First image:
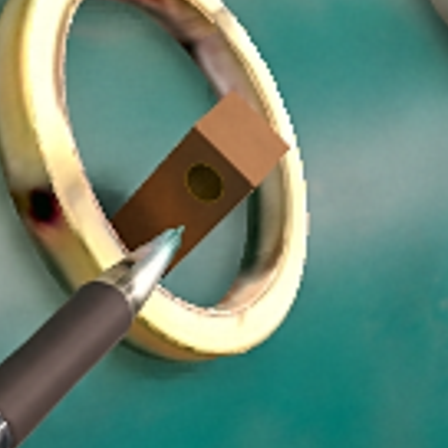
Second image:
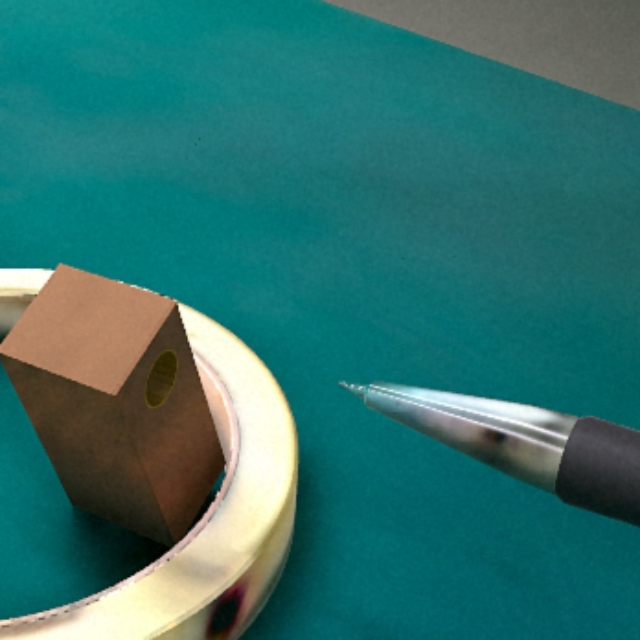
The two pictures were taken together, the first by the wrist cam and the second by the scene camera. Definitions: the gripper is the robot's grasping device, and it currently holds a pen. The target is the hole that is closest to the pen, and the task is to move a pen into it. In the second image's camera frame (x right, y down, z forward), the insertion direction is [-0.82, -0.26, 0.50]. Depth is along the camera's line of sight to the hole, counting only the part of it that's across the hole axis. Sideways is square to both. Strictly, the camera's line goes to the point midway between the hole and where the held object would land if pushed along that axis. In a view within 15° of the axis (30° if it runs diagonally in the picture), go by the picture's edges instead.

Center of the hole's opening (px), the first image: (204, 183)
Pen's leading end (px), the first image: (183, 227)
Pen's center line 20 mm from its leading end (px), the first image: (125, 287)
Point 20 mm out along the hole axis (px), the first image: (155, 231)
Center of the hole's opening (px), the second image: (161, 378)
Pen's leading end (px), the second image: (338, 383)
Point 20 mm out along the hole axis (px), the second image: (303, 429)
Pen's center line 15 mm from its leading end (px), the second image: (465, 423)
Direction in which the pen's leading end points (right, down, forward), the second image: [-0.82, -0.25, 0.51]
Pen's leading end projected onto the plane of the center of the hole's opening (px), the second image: (158, 323)
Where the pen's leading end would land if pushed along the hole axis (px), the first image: (240, 167)

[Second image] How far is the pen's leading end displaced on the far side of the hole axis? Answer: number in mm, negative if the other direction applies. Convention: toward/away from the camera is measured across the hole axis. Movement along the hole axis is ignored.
-6

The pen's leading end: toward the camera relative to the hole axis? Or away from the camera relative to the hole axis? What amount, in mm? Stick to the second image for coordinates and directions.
Toward, 6 mm

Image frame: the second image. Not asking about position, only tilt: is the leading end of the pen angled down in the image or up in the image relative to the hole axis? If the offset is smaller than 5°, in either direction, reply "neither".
neither

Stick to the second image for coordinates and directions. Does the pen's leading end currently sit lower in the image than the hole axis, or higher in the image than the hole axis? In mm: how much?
Higher, 7 mm

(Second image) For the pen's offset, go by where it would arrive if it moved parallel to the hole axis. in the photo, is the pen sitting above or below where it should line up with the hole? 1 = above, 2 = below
1

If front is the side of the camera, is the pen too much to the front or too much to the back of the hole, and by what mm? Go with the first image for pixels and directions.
Too much to the front, 8 mm.

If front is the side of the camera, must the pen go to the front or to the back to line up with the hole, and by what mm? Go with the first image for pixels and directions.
To the back, 8 mm.
